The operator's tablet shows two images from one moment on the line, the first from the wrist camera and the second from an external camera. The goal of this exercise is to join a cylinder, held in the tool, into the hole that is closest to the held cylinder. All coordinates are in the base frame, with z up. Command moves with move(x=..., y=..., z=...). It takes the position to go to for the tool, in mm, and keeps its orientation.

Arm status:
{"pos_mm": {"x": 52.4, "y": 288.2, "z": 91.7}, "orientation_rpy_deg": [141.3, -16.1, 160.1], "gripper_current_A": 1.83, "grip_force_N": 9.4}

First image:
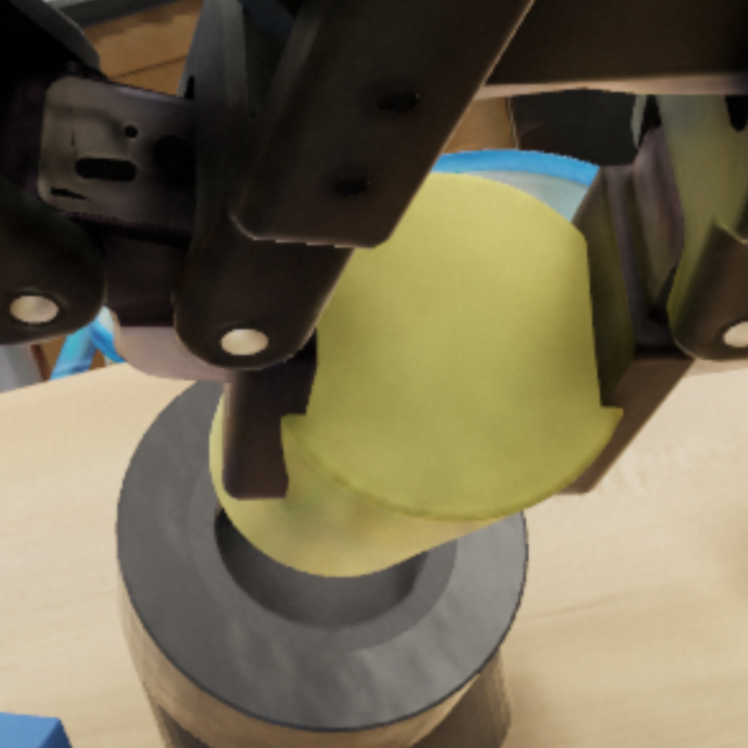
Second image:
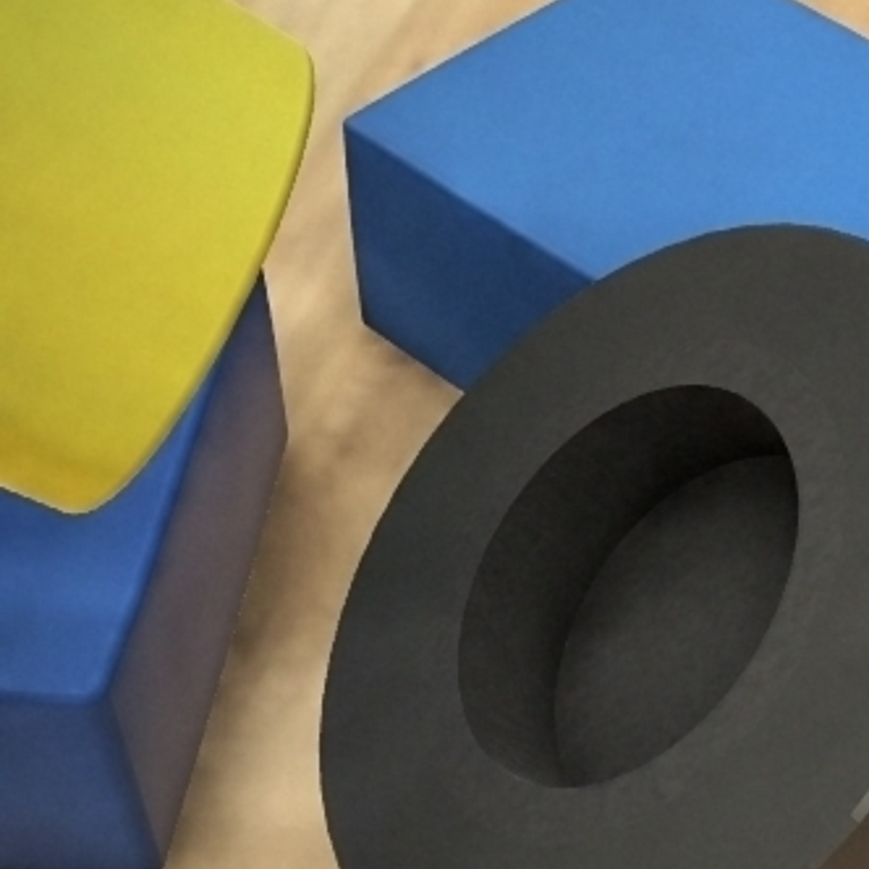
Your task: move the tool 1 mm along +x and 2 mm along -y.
move(x=53.4, y=286.2, z=91.7)
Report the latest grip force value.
9.4 N
